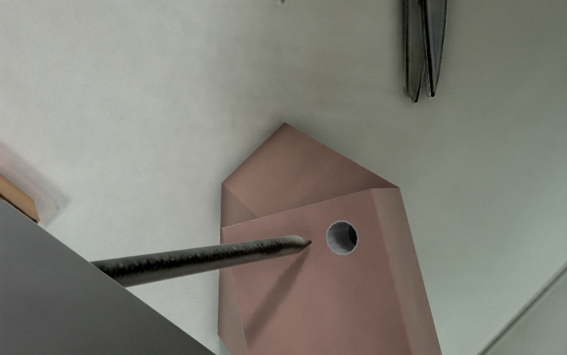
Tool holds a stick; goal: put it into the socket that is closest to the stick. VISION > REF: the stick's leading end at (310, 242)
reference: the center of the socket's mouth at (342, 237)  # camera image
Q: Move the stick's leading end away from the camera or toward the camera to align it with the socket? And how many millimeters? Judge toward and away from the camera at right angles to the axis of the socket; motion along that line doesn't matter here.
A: Toward, 8.0 mm
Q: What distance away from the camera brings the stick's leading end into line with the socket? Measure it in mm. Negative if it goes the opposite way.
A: -8.0
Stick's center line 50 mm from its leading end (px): (183, 262)
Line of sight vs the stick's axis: 26°
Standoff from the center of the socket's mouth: 2.0 mm
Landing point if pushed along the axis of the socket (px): (313, 241)
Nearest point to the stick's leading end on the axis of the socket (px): (338, 238)
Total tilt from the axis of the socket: 1°
